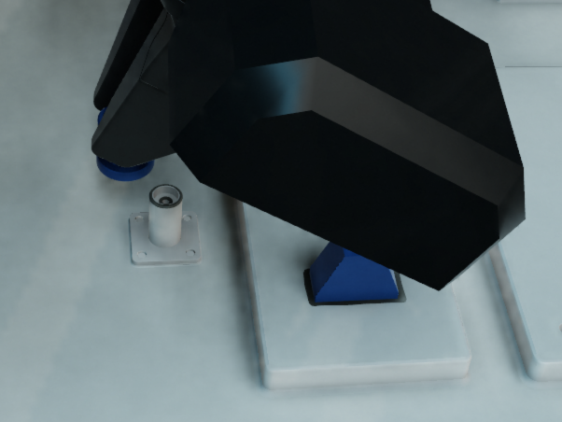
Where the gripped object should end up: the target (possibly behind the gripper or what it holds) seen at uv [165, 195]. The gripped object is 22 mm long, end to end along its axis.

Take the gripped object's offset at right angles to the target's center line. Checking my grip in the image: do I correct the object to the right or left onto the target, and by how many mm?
Right, 10.2 mm
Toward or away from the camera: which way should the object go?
Toward the camera
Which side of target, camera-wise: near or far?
Far.
